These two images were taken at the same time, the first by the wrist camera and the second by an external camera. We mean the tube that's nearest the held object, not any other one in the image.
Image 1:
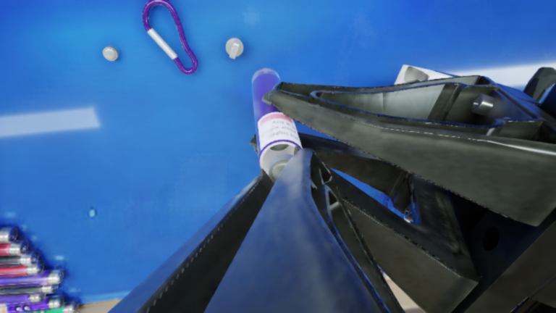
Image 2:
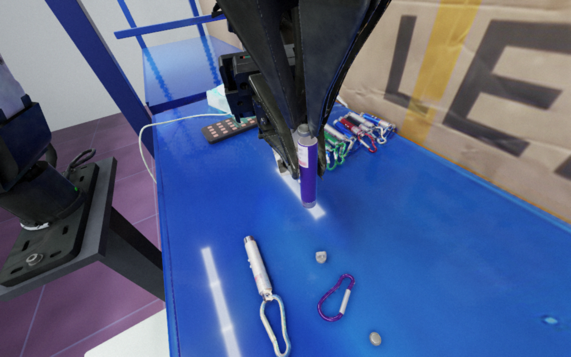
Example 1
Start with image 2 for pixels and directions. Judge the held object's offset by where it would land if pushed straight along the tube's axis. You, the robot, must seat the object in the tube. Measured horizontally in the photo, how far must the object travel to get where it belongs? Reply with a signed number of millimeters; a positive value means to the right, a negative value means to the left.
+2 mm
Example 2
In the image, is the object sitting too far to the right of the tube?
No
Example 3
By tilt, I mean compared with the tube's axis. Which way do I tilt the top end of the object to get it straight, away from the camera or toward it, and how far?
Away from the camera, 14 degrees
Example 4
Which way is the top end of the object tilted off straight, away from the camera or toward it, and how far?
Toward the camera, 14 degrees
